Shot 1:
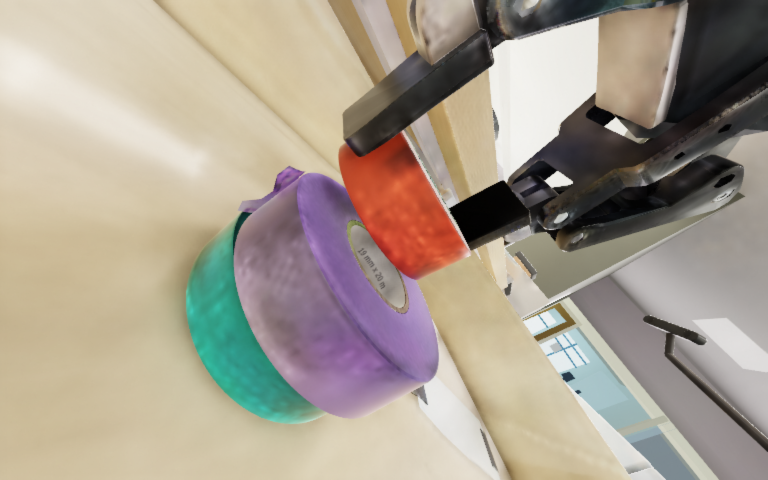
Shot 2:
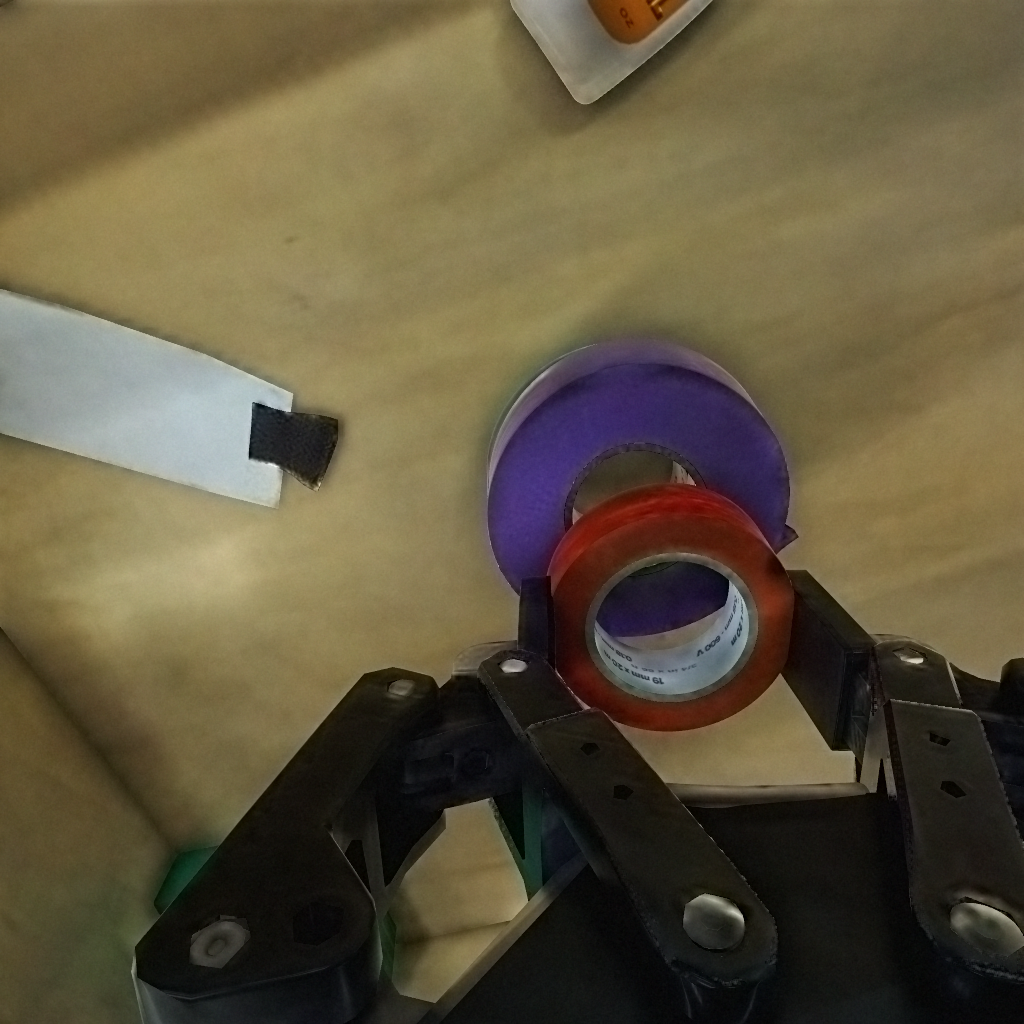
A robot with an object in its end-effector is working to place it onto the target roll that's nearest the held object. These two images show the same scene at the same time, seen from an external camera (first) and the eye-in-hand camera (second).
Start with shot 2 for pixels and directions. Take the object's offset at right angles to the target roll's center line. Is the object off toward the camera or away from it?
away

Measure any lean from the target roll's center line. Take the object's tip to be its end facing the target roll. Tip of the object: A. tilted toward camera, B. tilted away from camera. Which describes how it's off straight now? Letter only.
B

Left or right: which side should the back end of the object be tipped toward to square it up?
Left

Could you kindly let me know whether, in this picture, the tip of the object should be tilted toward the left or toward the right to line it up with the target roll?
The tip should be tilted toward the right.

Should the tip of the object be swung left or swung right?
It should be swung right.
